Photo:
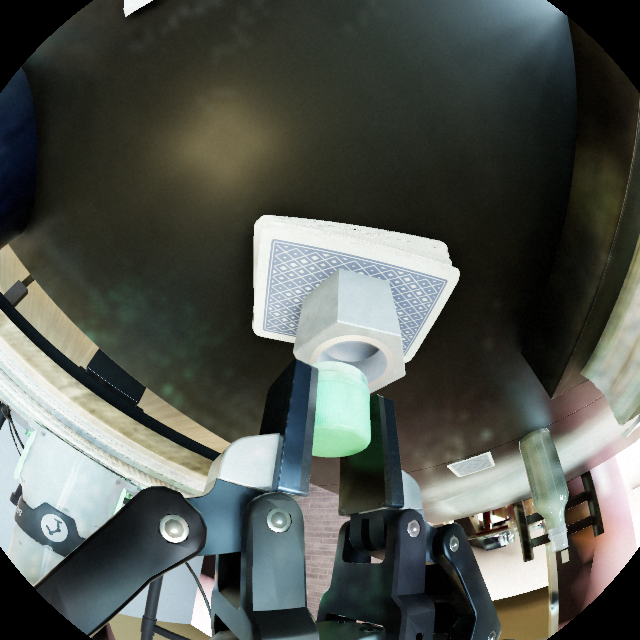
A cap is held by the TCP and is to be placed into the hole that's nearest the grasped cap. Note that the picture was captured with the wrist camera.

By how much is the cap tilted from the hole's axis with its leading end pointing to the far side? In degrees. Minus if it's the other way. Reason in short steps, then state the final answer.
If it were straight, the cap would be seen about 54° from end-on
It's seen about 54° from end-on
Its back end leans 54 - 54 = 0°
=> 0
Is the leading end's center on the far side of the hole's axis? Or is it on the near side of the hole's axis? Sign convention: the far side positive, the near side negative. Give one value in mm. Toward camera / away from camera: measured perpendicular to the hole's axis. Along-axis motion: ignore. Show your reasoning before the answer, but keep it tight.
Leading end at (331, 384), hole at (352, 365)
Gap along the axis ≈ 11.0 mm
Pushed straight in, it lands at (332, 360)
Its miss has a component of 5.0 px to the near side
Scale that way ≈ 1.73 px/mm
Offset = 5.0 / 1.73 = 2.9 mm
=> -2.9
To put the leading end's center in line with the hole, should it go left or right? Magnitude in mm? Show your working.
Leading end at (331, 384), hole at (352, 365)
Gap along the axis ≈ 11.0 mm
Pushed straight in, it lands at (332, 360)
Its miss has a component of 19.8 px left
Scale that way ≈ 2.67 px/mm
Offset = 19.8 / 2.67 = 7.4 mm
=> right, 7.4 mm
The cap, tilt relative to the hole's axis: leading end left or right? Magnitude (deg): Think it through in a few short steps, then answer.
Leading end at (331, 384)
20 mm back along its center line: (328, 437)
If it were straight, that would be at (327, 436)
The difference has a component of 0.7 px right
At about 3.34 px/mm, that's 0.7 / 3.34 = 0.2 mm
Its back end leans asin(0.2 / 20) = 1° that way, so its leading end points left
=> left, 1°
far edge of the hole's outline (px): (350, 386)
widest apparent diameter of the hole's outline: 70 px
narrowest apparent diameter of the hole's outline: 45 px
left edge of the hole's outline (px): (316, 365)
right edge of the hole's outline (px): (387, 365)
